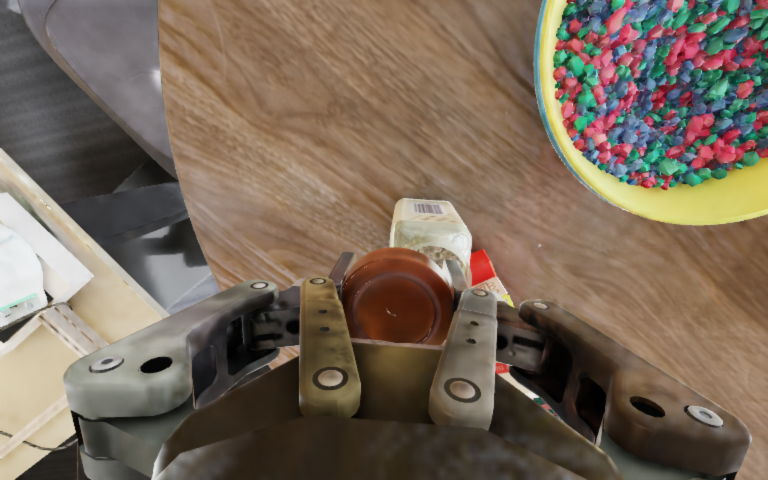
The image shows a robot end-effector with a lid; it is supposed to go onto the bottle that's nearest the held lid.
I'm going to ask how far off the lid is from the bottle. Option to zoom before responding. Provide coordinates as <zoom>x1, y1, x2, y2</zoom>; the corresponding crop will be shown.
<zoom>210, 140, 480, 410</zoom>
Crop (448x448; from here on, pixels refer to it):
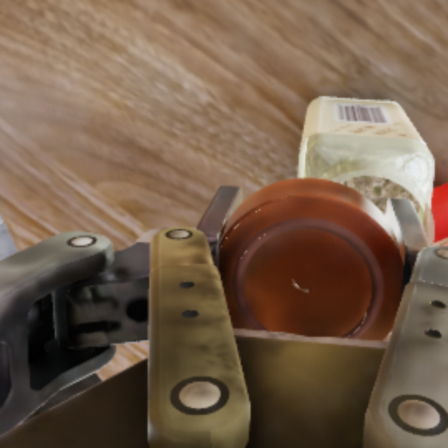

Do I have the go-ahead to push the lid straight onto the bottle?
Not yet. Shift the lid 16 mm to the right and 3 mm away from the viewer. Then guide it straight on.
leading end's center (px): (308,263)
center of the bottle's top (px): (366,233)
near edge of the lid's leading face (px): (303,176)
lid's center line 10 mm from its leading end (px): (307,283)
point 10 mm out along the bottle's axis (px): (369,248)
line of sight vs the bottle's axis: 23.4 deg
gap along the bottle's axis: 24 mm
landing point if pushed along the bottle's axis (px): (311,226)
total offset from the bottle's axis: 16 mm
